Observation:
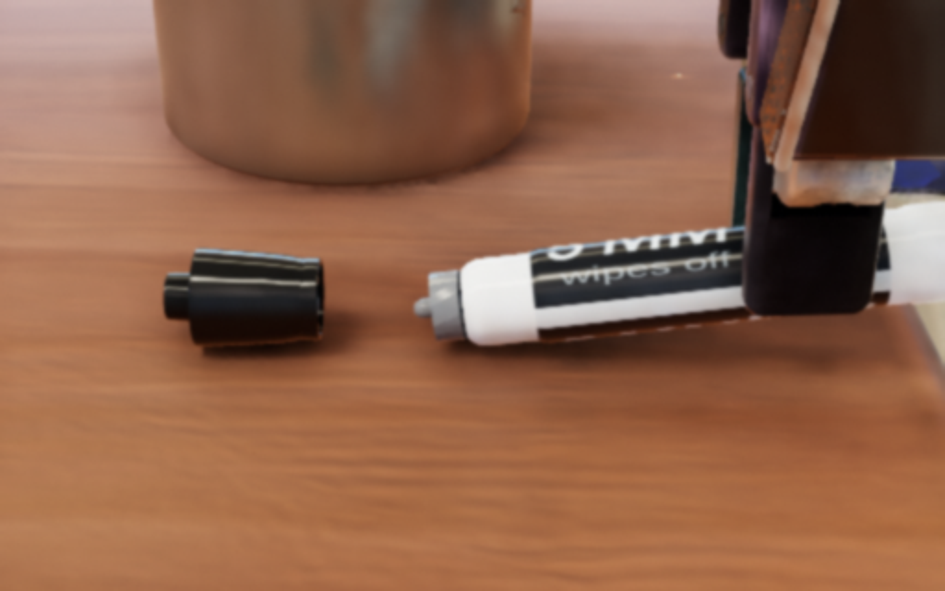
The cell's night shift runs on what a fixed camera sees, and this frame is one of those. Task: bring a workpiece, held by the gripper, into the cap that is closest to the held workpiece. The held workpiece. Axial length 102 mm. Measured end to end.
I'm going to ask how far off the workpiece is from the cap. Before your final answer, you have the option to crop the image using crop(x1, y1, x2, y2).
crop(230, 80, 680, 530)
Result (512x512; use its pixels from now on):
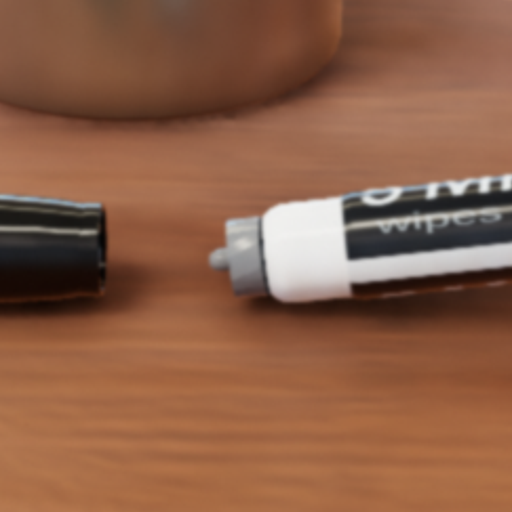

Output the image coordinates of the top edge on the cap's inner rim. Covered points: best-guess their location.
[103, 207]

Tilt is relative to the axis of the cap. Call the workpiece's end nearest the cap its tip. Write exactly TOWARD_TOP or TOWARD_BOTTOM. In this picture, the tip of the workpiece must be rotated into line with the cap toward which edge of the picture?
TOWARD_TOP

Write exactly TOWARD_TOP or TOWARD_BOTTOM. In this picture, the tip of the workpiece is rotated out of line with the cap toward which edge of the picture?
TOWARD_BOTTOM

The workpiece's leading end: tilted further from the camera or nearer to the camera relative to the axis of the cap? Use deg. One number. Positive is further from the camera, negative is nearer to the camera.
6

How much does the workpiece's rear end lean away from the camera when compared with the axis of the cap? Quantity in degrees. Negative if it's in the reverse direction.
-6

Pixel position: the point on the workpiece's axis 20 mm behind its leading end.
[329, 248]

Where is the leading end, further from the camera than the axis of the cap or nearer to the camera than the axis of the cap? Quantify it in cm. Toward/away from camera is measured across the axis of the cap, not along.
Can't tell exactly from this view: somewhere between 1.30 cm nearer and 0.40 cm further. I'd look again from closer, or from another side.

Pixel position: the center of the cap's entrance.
[102, 249]

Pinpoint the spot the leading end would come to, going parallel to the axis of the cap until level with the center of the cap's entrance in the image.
[103, 260]

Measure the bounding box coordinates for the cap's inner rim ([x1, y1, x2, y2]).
[99, 207, 106, 291]

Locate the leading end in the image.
[208, 261]
